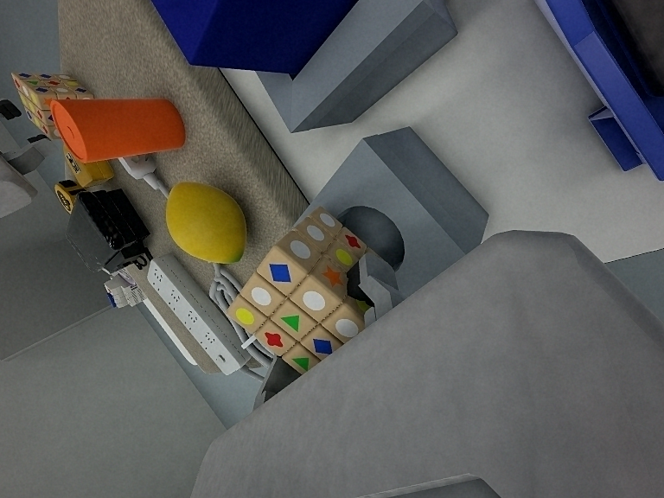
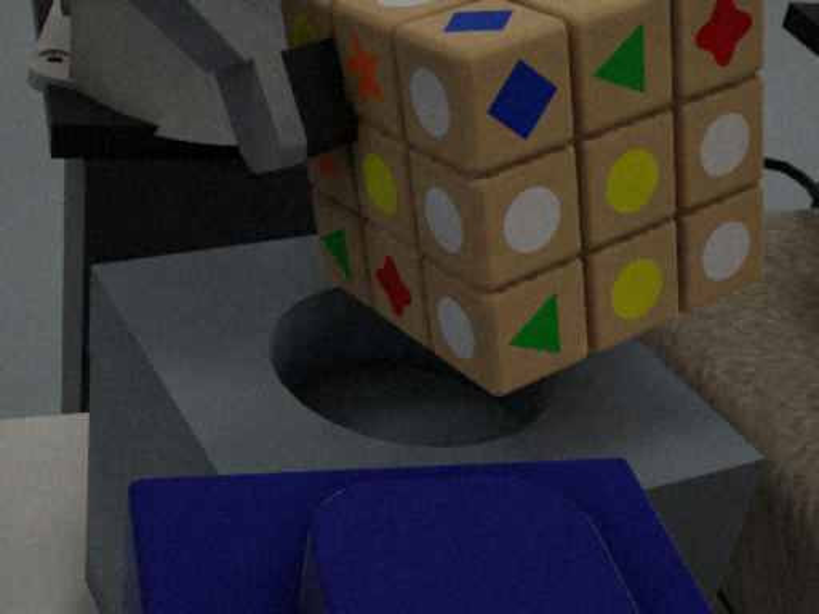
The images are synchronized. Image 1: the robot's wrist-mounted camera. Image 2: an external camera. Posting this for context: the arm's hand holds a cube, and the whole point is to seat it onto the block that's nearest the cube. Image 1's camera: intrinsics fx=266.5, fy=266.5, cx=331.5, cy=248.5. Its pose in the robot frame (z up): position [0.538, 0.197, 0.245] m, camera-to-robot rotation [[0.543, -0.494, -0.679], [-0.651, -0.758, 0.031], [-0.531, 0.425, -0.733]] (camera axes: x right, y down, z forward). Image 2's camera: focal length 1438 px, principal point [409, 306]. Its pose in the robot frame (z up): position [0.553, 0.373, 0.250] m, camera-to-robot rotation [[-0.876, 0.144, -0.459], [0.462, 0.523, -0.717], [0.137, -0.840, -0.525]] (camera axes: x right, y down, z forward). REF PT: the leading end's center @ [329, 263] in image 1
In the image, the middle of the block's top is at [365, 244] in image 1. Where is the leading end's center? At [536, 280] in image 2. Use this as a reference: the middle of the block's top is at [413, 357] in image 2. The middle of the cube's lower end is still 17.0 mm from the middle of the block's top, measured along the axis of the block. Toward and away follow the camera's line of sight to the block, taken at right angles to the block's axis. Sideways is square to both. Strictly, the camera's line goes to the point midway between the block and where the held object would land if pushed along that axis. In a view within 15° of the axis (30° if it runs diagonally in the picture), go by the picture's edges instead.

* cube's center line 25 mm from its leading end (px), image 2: [525, 151]
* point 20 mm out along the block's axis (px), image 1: [350, 258]
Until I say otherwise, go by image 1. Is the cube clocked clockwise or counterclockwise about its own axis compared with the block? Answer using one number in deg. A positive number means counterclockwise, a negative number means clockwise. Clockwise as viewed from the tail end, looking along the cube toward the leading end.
4.0
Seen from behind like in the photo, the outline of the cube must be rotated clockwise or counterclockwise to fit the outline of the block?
clockwise
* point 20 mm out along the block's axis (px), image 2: [429, 263]
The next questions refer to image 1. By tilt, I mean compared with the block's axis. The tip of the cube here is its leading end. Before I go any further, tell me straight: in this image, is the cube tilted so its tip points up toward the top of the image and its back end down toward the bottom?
Yes
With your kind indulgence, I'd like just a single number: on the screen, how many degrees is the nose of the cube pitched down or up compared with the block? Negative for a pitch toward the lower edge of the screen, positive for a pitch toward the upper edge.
+9.7°
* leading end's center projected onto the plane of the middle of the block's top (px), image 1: [342, 252]
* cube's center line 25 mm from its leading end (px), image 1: [316, 284]
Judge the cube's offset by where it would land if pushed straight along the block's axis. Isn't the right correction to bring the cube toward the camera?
Yes
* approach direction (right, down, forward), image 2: [-0.14, 0.84, 0.52]
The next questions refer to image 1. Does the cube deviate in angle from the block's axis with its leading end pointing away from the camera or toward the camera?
away
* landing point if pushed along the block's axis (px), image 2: [519, 358]
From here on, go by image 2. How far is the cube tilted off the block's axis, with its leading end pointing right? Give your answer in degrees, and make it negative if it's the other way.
14.8
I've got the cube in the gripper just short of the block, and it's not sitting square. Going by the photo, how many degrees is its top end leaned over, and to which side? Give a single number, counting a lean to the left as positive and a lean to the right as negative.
14.8°
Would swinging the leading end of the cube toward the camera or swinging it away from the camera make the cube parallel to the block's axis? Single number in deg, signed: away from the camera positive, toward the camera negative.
1.0
